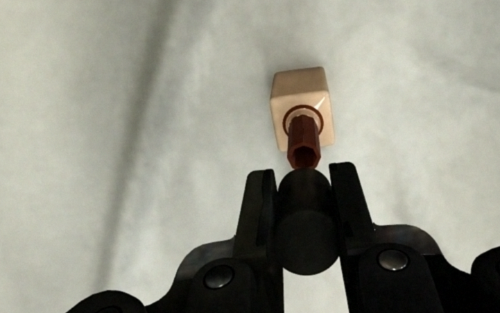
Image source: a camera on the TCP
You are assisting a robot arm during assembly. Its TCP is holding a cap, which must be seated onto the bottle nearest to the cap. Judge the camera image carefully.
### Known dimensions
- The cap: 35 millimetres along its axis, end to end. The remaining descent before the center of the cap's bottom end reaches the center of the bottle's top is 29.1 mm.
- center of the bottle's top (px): (304, 157)
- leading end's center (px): (304, 193)
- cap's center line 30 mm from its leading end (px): (306, 234)
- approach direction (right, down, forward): [-0.03, -0.39, 0.92]
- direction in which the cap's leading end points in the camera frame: [-0.03, -0.18, 0.98]
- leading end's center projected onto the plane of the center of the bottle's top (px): (303, 151)
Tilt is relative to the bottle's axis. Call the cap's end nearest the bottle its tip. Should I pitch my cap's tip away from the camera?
No.
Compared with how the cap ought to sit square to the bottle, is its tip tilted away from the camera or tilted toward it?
Away from the camera
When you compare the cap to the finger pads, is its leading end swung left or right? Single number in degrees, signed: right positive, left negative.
0
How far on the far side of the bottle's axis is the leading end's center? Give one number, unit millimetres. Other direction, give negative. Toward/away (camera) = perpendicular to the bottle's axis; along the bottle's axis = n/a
-2
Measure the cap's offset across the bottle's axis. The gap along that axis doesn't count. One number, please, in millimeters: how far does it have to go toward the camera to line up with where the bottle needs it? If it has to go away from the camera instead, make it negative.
-2 mm
